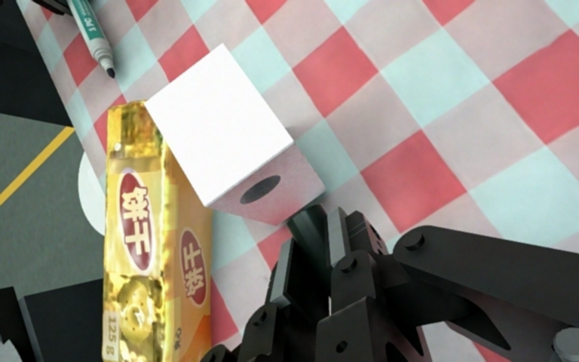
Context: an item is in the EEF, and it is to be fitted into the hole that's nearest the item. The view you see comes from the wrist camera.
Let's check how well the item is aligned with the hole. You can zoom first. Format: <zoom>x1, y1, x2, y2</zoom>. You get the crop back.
<zoom>210, 140, 380, 310</zoom>
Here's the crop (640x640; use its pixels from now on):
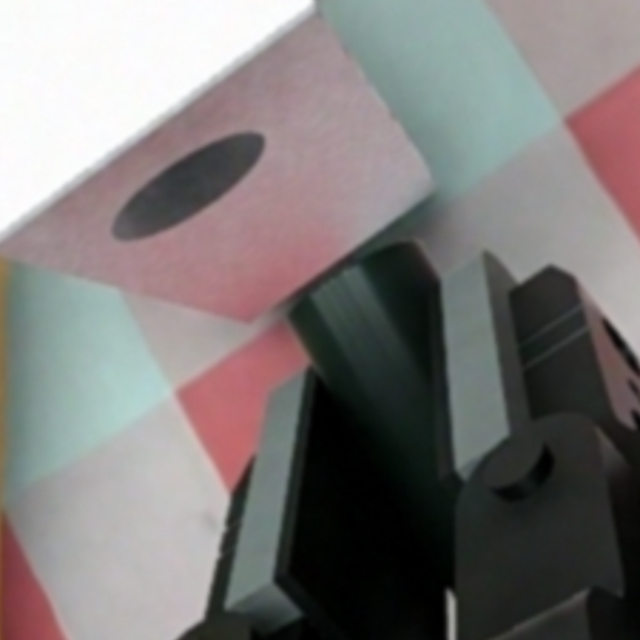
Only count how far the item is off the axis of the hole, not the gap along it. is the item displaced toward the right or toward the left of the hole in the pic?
toward the right
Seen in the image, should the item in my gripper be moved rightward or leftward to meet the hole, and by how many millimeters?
Leftward, 8.7 mm
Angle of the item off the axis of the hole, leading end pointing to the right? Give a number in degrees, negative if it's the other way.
4
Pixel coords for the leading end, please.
(351, 278)
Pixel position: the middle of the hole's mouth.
(190, 187)
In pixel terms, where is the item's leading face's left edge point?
(284, 318)
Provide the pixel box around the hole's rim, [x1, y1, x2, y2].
[111, 132, 265, 241]
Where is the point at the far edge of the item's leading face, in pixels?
(356, 290)
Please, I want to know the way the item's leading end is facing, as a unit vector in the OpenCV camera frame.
[-0.50, -0.82, 0.27]
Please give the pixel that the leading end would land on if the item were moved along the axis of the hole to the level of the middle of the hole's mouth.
(259, 144)
